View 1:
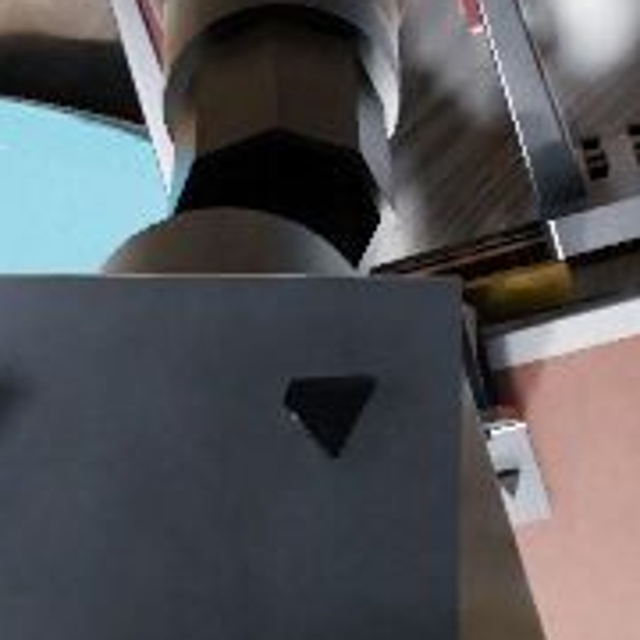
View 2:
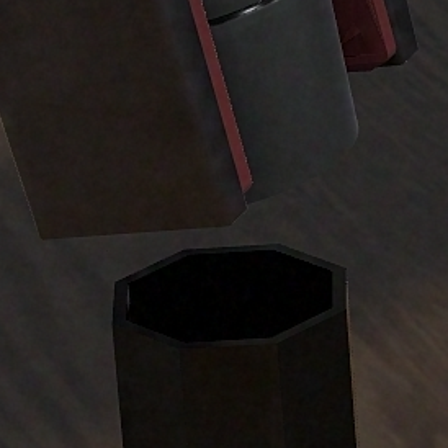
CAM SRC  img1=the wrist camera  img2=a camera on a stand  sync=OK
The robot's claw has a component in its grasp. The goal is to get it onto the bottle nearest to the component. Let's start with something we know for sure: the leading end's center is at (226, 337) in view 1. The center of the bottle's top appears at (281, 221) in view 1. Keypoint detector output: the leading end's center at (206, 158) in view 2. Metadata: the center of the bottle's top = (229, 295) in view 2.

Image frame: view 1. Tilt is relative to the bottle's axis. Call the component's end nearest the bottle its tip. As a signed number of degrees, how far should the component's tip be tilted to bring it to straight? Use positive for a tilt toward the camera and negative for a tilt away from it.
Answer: +7.9°
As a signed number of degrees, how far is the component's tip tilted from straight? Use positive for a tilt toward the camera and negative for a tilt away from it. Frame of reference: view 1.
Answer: -7.9°
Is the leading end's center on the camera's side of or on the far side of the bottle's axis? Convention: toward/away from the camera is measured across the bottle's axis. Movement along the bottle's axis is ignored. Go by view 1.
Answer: far side
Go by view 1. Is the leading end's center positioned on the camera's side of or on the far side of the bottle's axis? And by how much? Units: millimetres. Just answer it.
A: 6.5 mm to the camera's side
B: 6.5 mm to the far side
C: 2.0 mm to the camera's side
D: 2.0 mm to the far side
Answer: D
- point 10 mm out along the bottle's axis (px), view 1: (281, 276)
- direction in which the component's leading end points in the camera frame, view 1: [0.05, -0.50, 0.87]
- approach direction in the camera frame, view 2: [0.10, 0.90, 0.43]
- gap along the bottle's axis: 18.2 mm
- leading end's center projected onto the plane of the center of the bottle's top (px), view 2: (220, 320)
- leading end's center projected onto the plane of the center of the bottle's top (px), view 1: (230, 235)
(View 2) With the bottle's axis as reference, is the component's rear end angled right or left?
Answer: left
